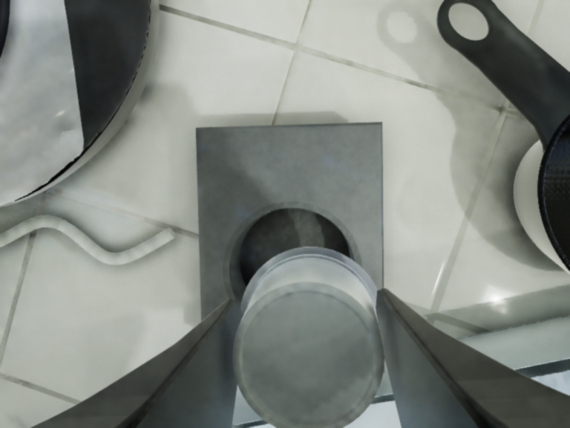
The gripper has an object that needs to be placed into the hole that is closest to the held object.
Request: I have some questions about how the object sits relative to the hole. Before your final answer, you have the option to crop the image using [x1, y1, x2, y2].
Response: [180, 120, 460, 400]
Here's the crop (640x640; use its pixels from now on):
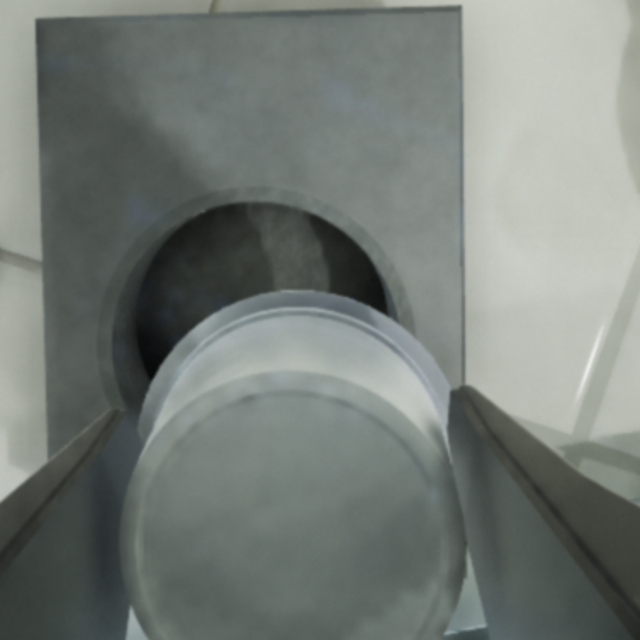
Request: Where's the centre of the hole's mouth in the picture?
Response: (254, 346)
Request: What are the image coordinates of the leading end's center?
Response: (299, 455)
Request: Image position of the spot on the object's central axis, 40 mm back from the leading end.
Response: (290, 529)
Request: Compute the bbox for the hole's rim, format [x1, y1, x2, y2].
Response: [111, 201, 400, 489]
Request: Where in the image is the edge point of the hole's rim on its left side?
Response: (111, 344)
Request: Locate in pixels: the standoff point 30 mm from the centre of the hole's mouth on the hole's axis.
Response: (245, 379)
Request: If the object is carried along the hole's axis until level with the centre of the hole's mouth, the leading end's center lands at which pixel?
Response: (299, 399)
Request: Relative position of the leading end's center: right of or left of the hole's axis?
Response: Right
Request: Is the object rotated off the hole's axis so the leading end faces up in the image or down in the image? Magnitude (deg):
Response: Down, 5°
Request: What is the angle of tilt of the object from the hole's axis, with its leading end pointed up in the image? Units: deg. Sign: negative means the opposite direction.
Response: -5
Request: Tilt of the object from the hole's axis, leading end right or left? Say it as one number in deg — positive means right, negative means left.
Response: 1
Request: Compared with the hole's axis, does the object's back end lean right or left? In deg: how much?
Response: Left, 1°
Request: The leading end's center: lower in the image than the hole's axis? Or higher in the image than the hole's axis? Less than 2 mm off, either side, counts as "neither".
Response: Lower
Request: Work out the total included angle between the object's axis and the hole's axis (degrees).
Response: 5°
